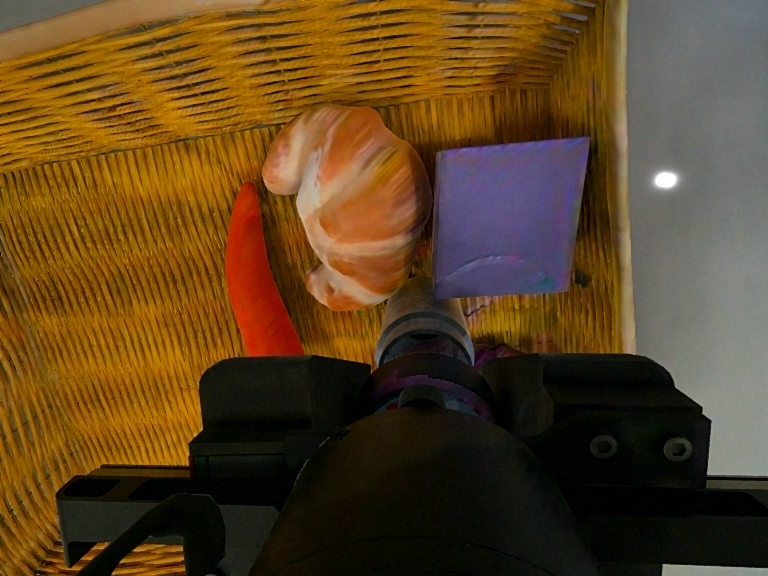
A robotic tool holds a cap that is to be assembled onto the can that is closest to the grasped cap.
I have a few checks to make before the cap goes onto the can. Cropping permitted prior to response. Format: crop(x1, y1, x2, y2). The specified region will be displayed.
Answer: crop(310, 270, 510, 470)
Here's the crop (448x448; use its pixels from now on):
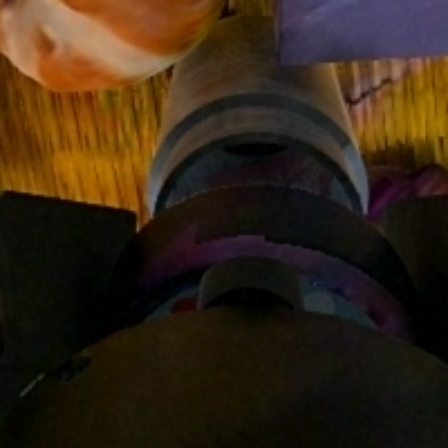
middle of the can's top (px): (257, 230)
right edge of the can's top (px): (366, 229)
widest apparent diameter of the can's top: 215 px
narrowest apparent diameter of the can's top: 191 px
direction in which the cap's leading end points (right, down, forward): [0.09, -0.34, 0.94]
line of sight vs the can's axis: 28 degrees
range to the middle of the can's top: 18.2 cm
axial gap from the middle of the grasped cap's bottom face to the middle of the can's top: 28.5 mm
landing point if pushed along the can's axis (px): (256, 232)
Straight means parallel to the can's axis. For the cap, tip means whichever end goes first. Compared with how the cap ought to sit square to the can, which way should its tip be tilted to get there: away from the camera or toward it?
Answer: Away from the camera
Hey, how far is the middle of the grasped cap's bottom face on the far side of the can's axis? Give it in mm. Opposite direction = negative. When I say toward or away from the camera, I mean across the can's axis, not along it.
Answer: +0.5
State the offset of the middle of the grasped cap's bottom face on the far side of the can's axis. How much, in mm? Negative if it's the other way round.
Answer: +0.5
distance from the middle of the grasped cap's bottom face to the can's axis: 0.6 mm
